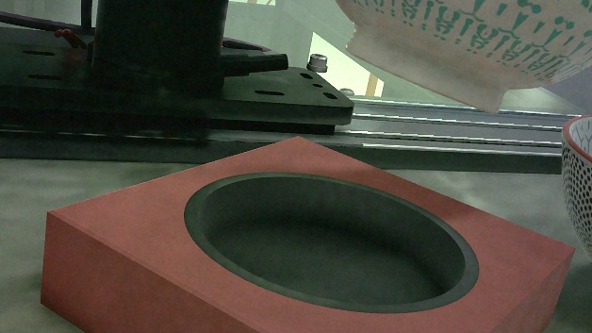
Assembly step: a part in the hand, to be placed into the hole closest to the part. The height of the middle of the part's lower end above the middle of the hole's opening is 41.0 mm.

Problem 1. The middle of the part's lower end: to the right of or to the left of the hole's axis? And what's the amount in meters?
0.016 m right
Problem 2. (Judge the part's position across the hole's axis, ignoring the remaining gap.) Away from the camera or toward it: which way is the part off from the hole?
away
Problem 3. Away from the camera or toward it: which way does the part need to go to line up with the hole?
toward
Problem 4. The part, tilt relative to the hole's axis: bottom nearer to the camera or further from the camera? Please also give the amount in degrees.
10 degrees nearer
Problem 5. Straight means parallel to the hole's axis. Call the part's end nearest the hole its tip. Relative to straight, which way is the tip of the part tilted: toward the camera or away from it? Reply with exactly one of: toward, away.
toward
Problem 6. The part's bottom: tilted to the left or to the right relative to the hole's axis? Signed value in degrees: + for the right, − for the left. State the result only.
-10
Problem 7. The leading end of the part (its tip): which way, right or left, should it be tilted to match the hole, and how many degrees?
Right, 10°
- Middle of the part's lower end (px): (419, 81)
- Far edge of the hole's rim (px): (346, 184)
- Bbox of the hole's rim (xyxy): [197, 176, 465, 304]
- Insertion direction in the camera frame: [-0.18, 0.92, 0.36]
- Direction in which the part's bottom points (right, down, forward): [-0.38, 0.90, 0.21]
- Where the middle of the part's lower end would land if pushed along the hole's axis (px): (391, 195)
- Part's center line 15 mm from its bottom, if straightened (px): (431, 36)
